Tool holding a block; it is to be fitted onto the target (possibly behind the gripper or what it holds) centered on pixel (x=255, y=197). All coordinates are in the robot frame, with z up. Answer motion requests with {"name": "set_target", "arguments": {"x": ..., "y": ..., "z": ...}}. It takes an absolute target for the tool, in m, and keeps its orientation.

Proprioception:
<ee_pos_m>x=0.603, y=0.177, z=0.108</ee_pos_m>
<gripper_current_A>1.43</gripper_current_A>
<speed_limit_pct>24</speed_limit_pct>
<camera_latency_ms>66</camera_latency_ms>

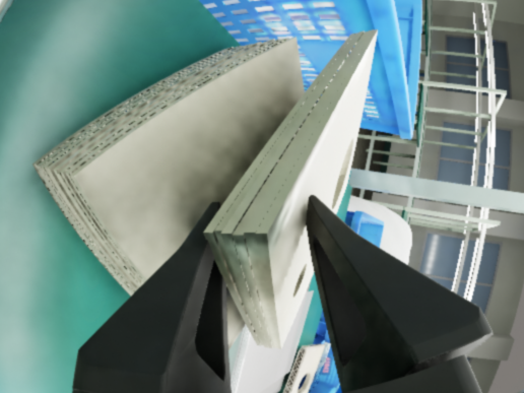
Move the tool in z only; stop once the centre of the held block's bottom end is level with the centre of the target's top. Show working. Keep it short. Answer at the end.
Now at x=0.603, y=0.177, z=0.108
Move by x=0.000, y=0.000, z=-0.025
x: 0.603 + 0.000 = 0.603
y: 0.177 + 0.000 = 0.177
z: 0.108 - 0.025 = 0.083
Final answer: {"name": "set_target", "arguments": {"x": 0.603, "y": 0.177, "z": 0.083}}
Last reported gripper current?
1.43 A
